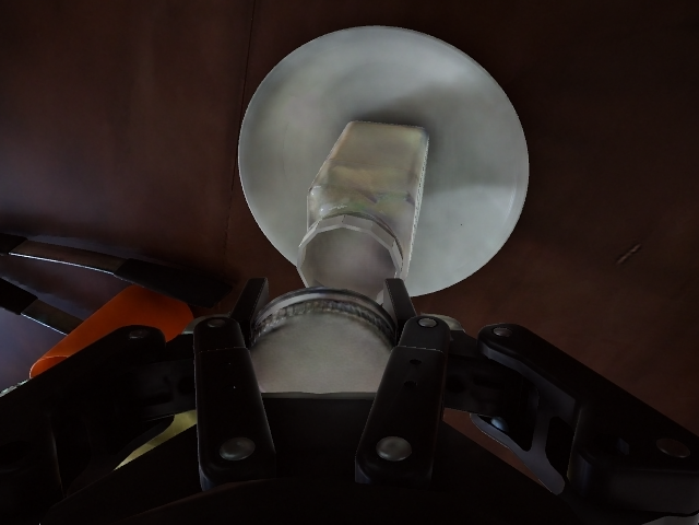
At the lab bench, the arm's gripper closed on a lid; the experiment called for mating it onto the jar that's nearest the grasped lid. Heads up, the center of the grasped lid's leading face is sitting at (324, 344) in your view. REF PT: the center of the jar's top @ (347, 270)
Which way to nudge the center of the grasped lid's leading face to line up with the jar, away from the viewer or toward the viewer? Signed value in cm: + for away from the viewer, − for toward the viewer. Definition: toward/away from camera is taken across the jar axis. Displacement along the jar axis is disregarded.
+0.17

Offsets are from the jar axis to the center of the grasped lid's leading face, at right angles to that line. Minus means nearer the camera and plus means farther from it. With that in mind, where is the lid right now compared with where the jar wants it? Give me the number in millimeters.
-1.7 mm

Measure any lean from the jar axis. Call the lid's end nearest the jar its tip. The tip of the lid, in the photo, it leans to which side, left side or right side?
left

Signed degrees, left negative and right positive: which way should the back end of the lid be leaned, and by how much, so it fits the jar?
-11°

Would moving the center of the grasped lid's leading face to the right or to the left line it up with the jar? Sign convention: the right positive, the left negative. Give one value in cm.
-0.06

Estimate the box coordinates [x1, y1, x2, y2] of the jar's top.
[296, 224, 399, 310]

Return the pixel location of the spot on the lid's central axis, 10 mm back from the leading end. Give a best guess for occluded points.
(322, 369)

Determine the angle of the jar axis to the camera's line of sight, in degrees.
37

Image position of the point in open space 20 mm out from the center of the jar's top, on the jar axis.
(335, 304)

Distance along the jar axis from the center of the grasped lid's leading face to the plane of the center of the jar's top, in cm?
4.04 cm

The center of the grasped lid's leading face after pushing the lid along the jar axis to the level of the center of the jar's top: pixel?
(350, 267)
